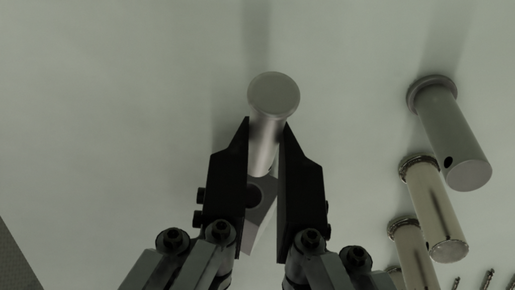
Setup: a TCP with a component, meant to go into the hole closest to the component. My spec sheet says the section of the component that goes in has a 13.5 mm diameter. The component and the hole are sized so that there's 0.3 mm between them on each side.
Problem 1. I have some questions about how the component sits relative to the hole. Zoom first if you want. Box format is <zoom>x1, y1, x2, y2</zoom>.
<zoom>170, 80, 330, 240</zoom>
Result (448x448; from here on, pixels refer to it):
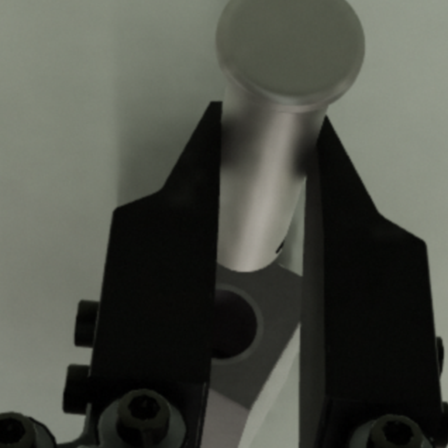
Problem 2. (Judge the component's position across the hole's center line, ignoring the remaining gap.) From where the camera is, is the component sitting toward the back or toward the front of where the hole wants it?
back
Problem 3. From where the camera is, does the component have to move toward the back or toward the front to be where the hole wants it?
front
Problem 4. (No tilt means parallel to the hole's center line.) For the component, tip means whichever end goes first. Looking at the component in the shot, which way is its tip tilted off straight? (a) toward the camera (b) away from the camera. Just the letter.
b
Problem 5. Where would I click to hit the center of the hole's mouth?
[219, 323]
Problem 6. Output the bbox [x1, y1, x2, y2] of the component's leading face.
[202, 196, 284, 272]
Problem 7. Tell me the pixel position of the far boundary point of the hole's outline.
[227, 290]
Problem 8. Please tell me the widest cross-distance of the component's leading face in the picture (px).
82 px
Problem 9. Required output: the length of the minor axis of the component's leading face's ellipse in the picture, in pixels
75 px
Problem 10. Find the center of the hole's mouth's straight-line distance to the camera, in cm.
24.7 cm
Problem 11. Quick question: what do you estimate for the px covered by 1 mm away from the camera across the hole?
4.9
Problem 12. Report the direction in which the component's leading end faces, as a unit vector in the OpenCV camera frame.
[-0.09, 0.41, 0.91]
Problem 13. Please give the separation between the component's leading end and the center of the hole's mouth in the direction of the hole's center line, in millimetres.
35.2 mm
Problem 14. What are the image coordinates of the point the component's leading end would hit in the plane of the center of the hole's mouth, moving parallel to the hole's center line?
[222, 321]
